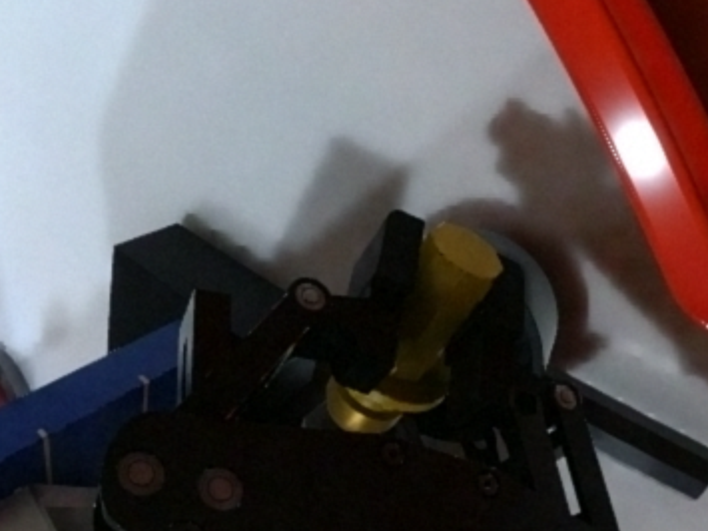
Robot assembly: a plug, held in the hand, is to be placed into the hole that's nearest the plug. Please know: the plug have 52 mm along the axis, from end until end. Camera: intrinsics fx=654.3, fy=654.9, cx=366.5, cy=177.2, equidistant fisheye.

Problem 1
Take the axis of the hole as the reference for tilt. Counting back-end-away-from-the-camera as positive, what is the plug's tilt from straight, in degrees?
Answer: -5 degrees
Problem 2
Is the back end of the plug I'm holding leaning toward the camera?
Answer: Yes.
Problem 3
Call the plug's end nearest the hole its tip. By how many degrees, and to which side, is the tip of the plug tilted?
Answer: 12° to the left
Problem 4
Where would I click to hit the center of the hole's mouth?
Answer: (366, 436)
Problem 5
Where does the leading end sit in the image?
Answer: (355, 410)
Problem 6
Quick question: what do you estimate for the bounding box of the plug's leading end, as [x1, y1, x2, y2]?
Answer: [324, 384, 386, 438]
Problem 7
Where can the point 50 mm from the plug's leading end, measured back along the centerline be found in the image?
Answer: (462, 257)
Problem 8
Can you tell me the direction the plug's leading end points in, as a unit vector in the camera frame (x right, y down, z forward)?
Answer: [-0.42, 0.78, 0.46]
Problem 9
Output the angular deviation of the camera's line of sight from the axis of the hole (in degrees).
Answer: 47 deg
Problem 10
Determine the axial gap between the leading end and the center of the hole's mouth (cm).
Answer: 0.77 cm
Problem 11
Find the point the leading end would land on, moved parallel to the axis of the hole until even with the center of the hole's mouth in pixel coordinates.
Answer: (347, 432)
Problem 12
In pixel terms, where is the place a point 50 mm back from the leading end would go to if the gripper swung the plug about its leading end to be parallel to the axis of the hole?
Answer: (418, 227)
